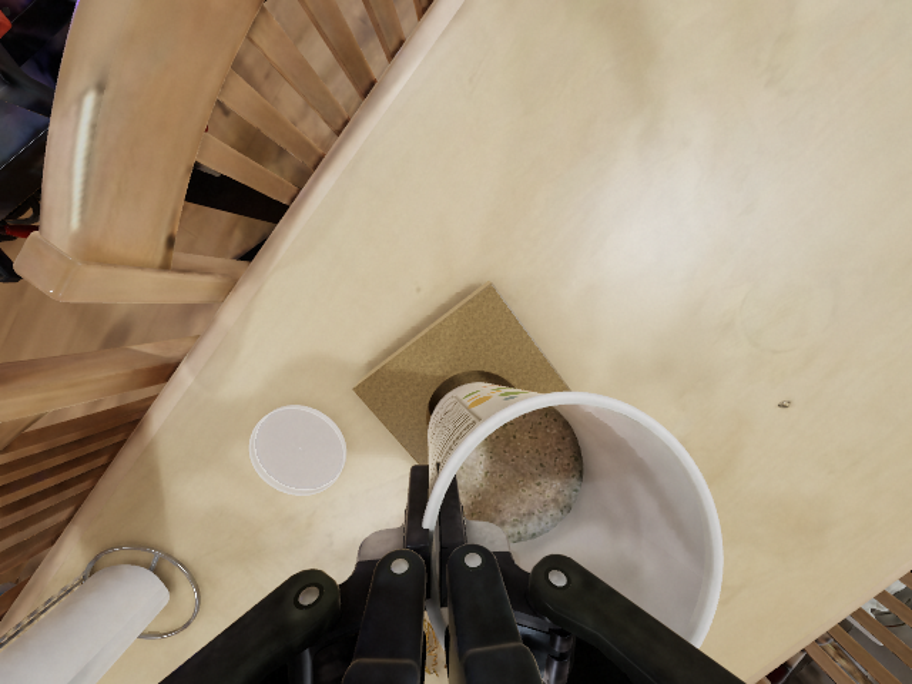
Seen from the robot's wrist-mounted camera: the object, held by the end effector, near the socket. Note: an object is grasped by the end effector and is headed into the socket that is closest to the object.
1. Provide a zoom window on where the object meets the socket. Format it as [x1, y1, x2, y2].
[270, 214, 740, 684]
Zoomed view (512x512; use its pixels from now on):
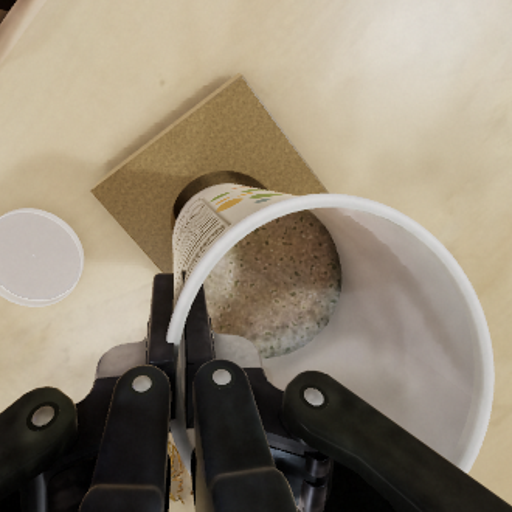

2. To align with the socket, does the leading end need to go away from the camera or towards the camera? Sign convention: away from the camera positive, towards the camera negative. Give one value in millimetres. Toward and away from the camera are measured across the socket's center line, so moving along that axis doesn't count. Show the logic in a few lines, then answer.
Leading end at (229, 240), socket at (225, 223)
Gap along the axis ≈ 27.0 mm
Pushed straight in, it lands at (226, 224)
Its miss has a component of 1.4 px away from the camera
Scale that way ≈ 1.14 px/mm
Offset = 1.4 / 1.14 = 1.2 mm
=> -1.2

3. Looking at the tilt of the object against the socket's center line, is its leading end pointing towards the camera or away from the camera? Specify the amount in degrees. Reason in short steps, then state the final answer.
Leading end at (229, 240)
50 mm back along its center line: (242, 257)
If it were straight, that would be at (235, 281)
The difference has a component of 21.2 px towards the camera
At about 1.5 px/mm, that's 21.2 / 1.5 = 14.1 mm
Its back end leans asin(14.1 / 50) = 16° that way, so its leading end points away from the camera
=> away, 16°
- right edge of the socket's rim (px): (280, 215)
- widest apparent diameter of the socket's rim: 109 px
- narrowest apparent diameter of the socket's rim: 101 px
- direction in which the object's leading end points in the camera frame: [-0.08, 0.09, 0.99]
